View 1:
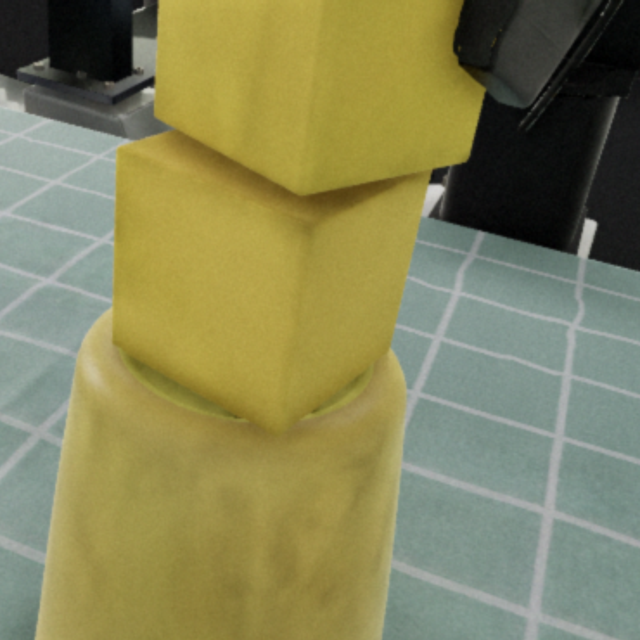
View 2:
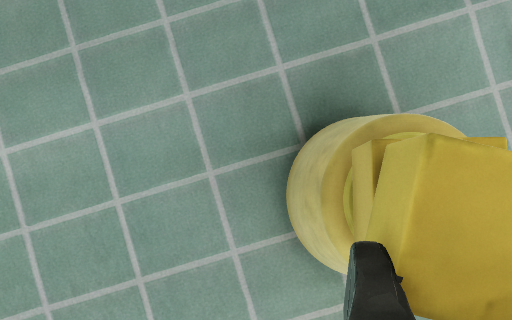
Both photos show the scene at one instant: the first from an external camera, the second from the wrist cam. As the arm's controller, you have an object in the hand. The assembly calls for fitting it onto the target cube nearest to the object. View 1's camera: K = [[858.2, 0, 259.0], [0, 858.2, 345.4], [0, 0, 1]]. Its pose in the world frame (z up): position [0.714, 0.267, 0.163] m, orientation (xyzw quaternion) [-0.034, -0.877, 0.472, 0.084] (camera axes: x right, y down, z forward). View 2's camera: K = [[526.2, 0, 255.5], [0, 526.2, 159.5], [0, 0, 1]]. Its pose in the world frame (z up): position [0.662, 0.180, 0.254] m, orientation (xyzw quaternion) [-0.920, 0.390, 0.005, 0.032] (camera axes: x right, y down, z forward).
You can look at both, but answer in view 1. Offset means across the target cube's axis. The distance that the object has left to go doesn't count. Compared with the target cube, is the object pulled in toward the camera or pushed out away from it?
Pushed out
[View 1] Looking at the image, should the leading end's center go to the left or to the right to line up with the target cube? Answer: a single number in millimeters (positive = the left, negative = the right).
4.1
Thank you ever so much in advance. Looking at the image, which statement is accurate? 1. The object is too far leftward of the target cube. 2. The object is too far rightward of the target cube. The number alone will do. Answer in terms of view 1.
2
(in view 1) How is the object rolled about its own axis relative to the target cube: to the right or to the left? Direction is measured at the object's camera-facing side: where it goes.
Left
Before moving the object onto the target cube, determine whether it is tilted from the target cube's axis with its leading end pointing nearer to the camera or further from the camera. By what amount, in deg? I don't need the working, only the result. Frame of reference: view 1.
Nearer, 1.6°
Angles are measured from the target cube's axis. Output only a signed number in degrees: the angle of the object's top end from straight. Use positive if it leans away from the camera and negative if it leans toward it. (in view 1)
1.6
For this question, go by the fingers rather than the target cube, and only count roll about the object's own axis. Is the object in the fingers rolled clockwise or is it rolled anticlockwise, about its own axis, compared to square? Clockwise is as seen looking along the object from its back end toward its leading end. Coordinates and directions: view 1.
Clockwise
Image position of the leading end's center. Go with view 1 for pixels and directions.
x=309, y=140
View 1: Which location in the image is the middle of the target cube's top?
x=279, y=155
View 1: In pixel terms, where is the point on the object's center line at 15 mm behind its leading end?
x=323, y=38
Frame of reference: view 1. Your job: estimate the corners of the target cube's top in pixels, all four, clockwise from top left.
x=112, y=144, x=256, y=102, x=436, y=165, x=311, y=228
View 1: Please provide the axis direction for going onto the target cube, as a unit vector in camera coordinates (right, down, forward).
[-0.11, 0.83, 0.54]
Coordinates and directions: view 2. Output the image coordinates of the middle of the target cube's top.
x=441, y=204
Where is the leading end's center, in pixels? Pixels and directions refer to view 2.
x=438, y=225
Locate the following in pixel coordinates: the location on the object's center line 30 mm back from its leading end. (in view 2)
x=490, y=238
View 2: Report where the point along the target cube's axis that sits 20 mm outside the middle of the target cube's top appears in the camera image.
x=471, y=206
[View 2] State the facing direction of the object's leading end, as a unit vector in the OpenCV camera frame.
[0.01, 0.04, 1.00]
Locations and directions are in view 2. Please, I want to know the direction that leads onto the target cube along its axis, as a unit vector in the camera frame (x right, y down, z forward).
[0.03, 0.06, 1.00]
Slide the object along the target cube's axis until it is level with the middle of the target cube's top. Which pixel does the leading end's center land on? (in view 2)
x=436, y=224
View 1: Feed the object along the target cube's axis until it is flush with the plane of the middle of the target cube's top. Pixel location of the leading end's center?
x=307, y=150
